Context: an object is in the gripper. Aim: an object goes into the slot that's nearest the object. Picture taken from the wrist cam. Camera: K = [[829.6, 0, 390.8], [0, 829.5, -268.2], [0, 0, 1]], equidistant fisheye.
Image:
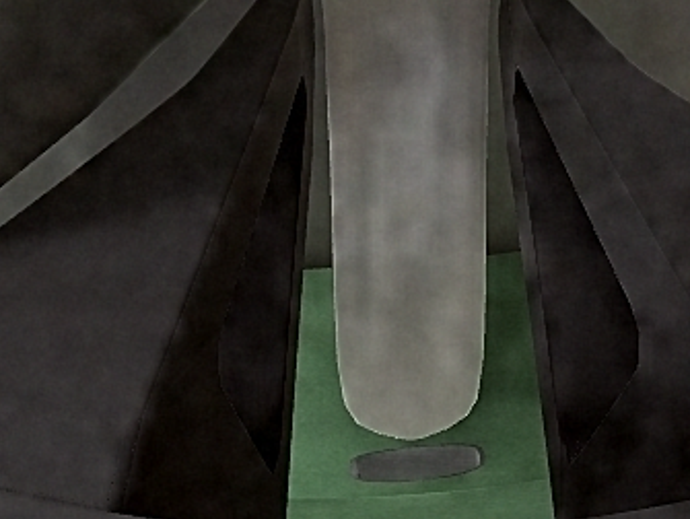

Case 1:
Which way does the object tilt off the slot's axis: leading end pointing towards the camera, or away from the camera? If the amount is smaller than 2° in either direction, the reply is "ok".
ok
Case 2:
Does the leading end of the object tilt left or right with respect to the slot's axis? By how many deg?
Left, 3°
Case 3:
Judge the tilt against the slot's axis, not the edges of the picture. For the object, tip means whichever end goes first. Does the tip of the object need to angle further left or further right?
Further right
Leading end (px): [411, 424]
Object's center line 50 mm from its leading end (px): [410, 274]
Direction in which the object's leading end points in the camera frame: [0.02, 0.98, 0.19]
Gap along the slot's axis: 18.3 mm
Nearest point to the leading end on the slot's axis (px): [412, 423]
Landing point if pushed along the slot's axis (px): [416, 464]
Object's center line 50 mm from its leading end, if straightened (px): [393, 272]
